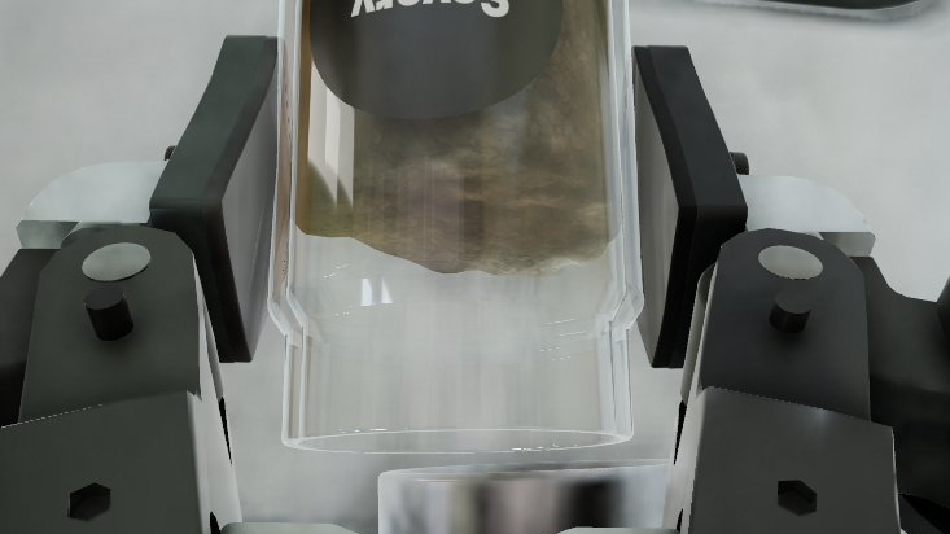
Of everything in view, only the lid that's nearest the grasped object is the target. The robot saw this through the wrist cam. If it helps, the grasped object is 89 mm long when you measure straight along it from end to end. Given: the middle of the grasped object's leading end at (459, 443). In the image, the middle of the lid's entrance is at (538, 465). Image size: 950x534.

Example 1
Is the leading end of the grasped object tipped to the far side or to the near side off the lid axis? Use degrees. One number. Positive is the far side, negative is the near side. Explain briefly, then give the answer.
If it were straight, the grasped object would be seen about 90° from end-on
It's seen about 94° from end-on
Its tail end leans 94 - 90 = 4° to the far side, so its leading end points to the near side
Answer: -4
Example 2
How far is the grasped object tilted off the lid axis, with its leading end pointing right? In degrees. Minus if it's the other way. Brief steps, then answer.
Leading end at (459, 443)
50 mm back along its center line: (455, 39)
If it were straight, that would be at (447, 26)
The difference has a component of 6.8 px right
At about 8.09 px/mm, that's 6.8 / 8.09 = 0.8 mm
Its tail end leans asin(0.8 / 50) = 1° that way, so its leading end points left
Answer: -1
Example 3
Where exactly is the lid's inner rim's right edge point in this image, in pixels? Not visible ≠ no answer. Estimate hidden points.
(680, 460)
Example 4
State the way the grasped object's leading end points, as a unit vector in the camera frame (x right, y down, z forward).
[0.02, 0.97, -0.24]
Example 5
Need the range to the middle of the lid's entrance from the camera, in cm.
13.0 cm
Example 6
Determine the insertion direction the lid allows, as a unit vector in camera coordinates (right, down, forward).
[0.04, 0.98, -0.17]
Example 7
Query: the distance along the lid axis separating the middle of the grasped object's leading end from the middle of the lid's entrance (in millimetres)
3.5
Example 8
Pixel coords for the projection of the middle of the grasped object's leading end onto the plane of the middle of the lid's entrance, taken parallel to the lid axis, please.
(460, 475)
